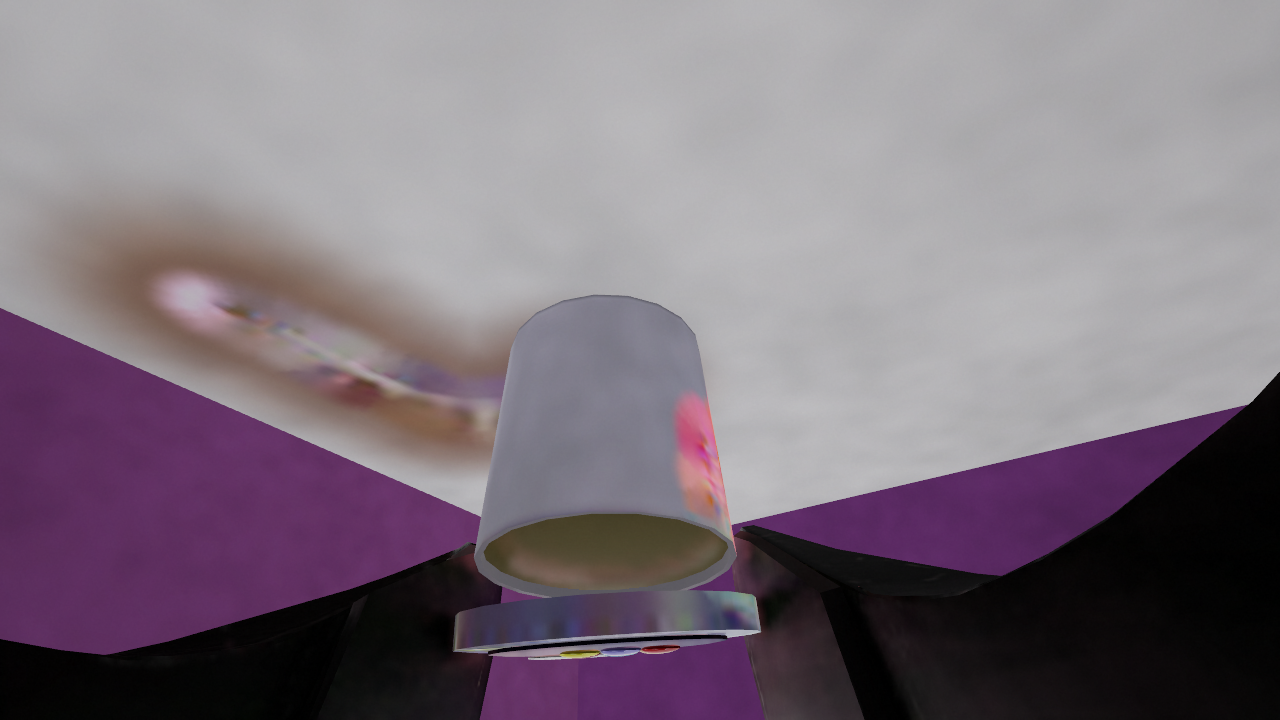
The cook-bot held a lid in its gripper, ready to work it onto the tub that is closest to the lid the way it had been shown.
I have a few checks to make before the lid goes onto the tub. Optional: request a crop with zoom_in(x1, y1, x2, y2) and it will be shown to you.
zoom_in(390, 300, 810, 720)
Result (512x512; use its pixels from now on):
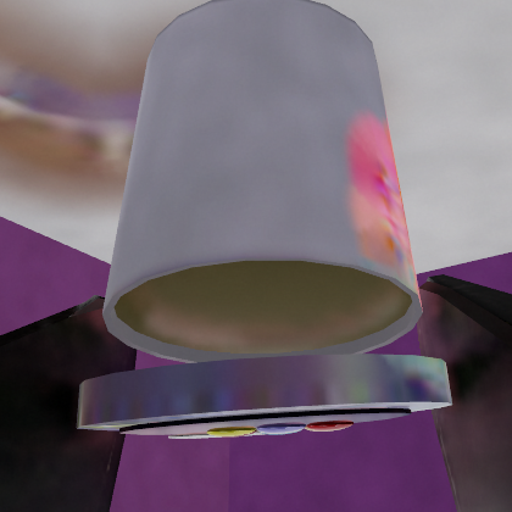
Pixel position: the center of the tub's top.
(264, 322)
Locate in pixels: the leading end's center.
(265, 377)
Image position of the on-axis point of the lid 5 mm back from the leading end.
(267, 418)
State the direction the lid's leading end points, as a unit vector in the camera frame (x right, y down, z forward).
[-0.06, -0.89, 0.45]
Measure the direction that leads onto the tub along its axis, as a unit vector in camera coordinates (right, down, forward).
[-0.04, -0.79, 0.61]
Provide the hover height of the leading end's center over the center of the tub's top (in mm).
7.4 mm
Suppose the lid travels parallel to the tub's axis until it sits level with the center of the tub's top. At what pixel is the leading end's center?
(265, 322)
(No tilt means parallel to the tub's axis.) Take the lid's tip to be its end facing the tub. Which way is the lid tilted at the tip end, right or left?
Left
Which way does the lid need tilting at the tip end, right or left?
Right
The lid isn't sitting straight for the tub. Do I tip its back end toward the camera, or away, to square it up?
Toward
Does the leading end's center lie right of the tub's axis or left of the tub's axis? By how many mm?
Right, 0.1 mm
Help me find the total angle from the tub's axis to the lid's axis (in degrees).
10.5°
